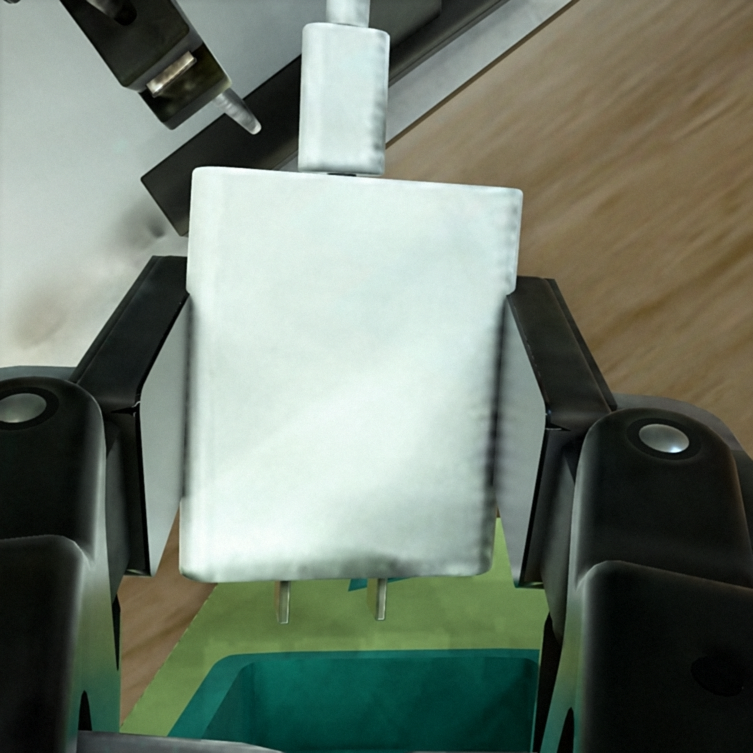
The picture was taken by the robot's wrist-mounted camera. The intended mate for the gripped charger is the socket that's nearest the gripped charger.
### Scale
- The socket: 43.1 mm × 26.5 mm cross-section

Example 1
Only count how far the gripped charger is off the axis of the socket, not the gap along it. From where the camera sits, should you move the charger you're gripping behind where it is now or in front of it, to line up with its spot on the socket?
In front

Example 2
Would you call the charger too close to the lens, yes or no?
No

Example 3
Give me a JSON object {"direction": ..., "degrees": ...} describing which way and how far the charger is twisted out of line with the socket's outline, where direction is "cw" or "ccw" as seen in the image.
{"direction": "ccw", "degrees": 16}

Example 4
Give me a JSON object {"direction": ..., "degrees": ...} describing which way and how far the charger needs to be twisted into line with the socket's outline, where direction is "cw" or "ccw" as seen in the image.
{"direction": "cw", "degrees": 16}

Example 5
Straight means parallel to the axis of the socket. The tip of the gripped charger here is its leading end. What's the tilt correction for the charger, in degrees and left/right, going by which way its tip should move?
6° right

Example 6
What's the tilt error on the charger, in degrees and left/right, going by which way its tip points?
6° left

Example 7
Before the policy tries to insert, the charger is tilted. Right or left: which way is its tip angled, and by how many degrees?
Left, 6 degrees

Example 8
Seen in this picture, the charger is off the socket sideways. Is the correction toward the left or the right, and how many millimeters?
Toward the right, 6.4 mm

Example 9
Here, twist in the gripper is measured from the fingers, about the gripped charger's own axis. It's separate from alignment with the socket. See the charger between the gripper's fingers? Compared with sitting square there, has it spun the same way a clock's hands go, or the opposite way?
It has spun the opposite way to a clock's hands, by 12°.

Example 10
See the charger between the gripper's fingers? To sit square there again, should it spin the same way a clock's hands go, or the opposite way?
It should spin the same way as a clock's hands, by 12°.

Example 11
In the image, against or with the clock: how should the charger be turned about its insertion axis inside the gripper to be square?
with the clock
